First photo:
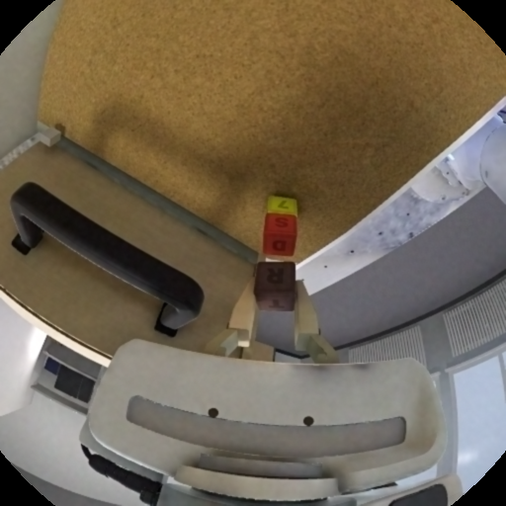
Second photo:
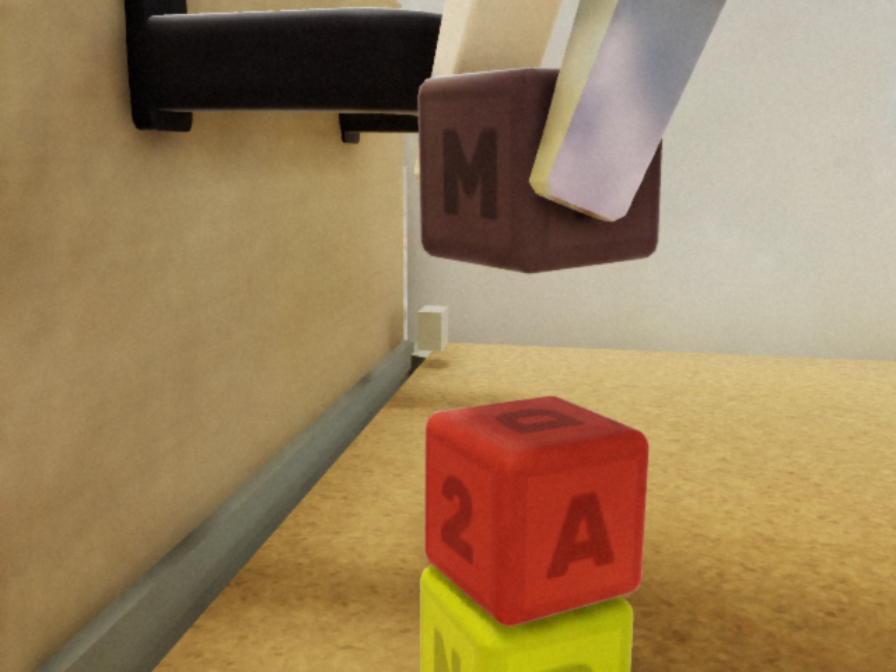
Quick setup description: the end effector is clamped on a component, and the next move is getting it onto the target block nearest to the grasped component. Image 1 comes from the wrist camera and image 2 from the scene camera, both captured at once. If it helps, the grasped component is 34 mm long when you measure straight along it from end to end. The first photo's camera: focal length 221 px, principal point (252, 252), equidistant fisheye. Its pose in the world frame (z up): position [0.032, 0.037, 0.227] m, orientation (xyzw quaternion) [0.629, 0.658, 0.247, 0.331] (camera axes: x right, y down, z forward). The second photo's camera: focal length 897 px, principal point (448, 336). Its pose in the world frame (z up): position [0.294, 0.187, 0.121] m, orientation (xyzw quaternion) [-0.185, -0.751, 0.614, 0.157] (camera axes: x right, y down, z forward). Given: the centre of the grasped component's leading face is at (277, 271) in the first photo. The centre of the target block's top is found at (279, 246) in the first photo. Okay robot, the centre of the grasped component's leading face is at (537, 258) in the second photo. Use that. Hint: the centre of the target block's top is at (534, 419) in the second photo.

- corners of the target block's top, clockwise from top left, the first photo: (264, 233), (296, 236), (292, 257), (263, 254)
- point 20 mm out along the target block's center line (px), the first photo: (278, 260)
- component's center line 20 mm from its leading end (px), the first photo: (276, 289)
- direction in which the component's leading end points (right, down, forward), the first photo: [0.11, -0.76, 0.64]
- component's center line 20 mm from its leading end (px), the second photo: (538, 153)
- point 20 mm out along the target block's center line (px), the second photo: (536, 321)
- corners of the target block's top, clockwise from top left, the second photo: (426, 409), (554, 392), (649, 430), (508, 455)
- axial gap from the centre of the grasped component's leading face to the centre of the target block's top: 32.5 mm
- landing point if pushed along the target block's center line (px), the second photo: (532, 419)
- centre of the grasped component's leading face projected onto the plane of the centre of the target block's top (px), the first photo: (278, 246)

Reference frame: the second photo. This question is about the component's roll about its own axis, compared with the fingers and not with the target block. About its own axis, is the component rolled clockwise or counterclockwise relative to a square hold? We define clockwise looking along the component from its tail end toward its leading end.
counterclockwise

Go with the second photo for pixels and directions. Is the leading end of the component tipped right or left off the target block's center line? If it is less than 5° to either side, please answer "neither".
neither

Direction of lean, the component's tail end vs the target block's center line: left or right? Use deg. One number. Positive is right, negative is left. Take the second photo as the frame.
-1.1

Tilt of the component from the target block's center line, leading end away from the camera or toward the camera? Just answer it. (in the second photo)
away

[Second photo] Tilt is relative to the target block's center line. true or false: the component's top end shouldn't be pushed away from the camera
false

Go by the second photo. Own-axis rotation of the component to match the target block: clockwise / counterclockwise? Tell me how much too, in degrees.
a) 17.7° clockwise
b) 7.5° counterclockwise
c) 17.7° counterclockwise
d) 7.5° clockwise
d

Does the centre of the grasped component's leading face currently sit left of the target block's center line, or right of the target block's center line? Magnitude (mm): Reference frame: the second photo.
0.3 mm left
